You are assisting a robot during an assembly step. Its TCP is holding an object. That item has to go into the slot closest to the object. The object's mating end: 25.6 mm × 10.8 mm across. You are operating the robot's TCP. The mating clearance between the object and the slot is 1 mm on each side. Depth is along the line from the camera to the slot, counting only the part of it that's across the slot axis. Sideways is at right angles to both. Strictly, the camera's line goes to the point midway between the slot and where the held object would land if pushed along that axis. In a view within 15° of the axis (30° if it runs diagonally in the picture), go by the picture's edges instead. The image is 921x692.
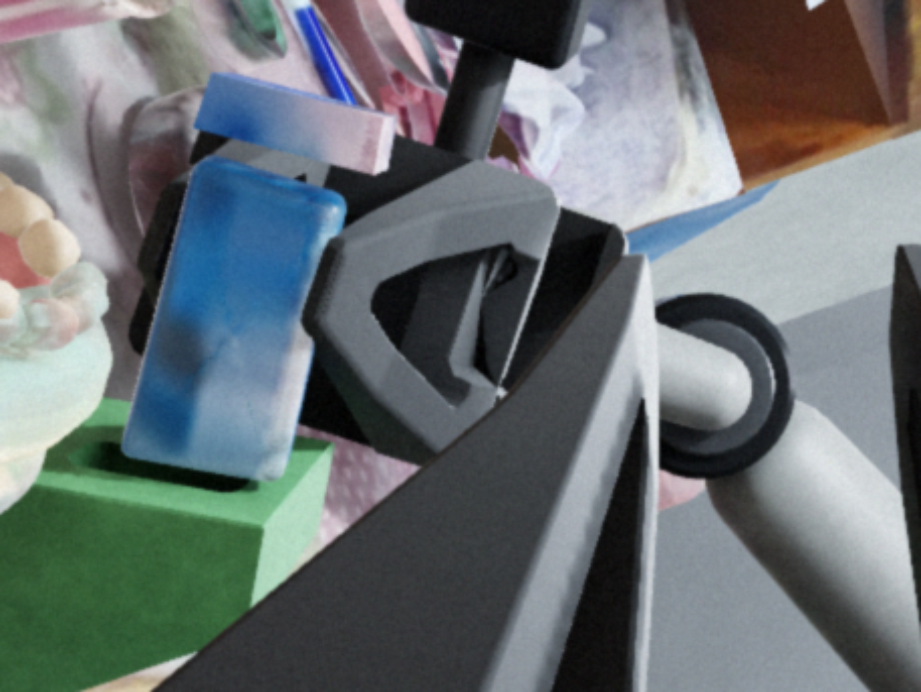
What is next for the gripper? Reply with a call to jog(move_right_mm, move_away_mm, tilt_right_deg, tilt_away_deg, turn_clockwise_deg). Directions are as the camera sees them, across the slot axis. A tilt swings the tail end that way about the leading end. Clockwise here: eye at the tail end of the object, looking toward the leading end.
jog(-6.2, 3.2, -1, 1, 7)
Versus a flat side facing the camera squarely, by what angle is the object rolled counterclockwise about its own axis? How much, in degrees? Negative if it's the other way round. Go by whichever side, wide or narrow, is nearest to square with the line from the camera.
-8.5
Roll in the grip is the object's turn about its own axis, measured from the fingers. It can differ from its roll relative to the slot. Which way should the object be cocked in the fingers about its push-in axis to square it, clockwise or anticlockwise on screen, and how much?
clockwise, 13.0°
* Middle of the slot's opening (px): [163, 466]
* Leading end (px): [204, 466]
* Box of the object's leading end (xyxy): [116, 443, 286, 488]
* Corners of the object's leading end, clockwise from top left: [133, 443], [286, 469], [277, 488], [116, 462]
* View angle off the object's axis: 67.9°
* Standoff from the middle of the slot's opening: 2.0 mm
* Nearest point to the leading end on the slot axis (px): [165, 455]
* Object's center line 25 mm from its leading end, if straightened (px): [228, 325]
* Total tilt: 1.4°
